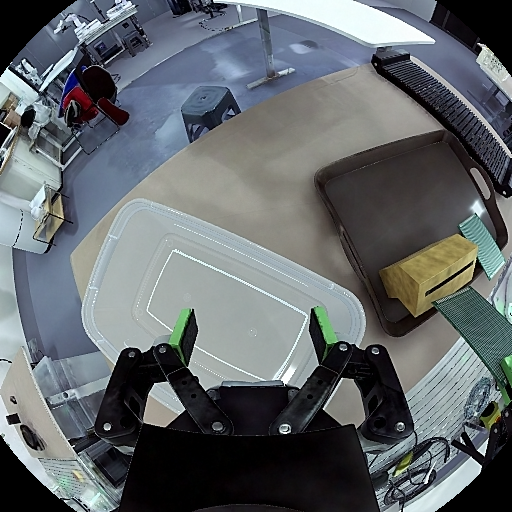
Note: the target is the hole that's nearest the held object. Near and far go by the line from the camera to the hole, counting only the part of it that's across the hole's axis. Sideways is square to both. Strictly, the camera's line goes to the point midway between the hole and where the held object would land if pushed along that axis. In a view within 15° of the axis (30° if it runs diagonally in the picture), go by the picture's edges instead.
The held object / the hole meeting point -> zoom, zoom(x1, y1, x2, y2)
zoom(342, 200, 512, 370)
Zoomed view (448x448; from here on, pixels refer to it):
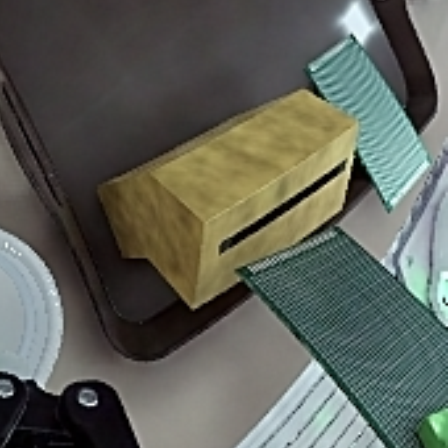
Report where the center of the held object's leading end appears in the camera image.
(291, 247)
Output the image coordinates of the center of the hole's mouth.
(290, 204)
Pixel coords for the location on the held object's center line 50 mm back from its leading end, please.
(365, 319)
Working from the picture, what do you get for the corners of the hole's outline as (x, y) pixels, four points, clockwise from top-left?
(231, 237), (339, 164), (337, 174), (229, 247)
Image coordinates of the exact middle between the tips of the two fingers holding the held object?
(427, 430)
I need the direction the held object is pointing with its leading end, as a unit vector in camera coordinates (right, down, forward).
[-0.08, -0.45, 0.89]
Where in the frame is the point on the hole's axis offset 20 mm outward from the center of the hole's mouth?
(317, 226)
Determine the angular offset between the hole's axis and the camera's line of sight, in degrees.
63°
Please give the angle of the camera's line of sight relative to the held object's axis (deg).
66°
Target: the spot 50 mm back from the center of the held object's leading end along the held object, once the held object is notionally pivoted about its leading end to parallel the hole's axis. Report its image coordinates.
(365, 318)
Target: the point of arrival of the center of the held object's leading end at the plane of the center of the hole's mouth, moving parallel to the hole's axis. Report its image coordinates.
(259, 218)
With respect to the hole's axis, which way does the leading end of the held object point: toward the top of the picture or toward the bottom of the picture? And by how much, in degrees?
0°
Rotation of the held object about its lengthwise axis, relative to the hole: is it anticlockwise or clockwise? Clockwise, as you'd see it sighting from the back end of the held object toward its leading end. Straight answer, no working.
clockwise
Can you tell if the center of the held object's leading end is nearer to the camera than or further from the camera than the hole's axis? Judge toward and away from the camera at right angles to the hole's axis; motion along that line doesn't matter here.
nearer
